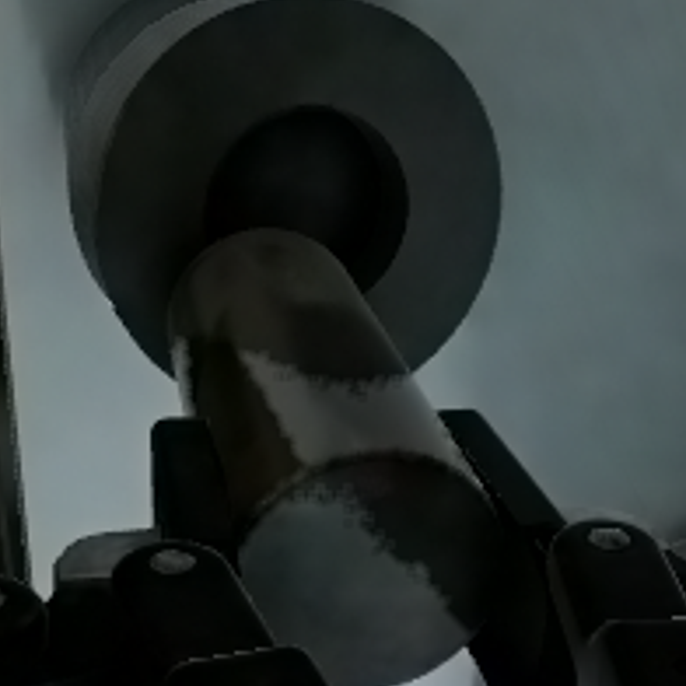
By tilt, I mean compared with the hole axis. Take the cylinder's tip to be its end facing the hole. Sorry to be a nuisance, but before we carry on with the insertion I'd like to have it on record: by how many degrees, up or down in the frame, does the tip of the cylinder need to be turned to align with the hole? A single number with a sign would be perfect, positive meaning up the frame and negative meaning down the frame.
-5°

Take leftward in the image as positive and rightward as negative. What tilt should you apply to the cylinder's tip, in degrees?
7°

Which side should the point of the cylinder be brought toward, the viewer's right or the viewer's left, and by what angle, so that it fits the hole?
The viewer's left, 7°

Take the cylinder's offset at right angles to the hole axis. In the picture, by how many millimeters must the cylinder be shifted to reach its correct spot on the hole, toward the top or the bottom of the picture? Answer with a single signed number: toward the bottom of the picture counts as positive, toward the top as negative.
-17.0 mm

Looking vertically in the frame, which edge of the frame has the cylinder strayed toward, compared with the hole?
The bottom edge

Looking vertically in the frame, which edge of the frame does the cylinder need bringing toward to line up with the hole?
The top edge

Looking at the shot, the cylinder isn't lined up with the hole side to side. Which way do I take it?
Right

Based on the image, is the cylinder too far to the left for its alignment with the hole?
Yes
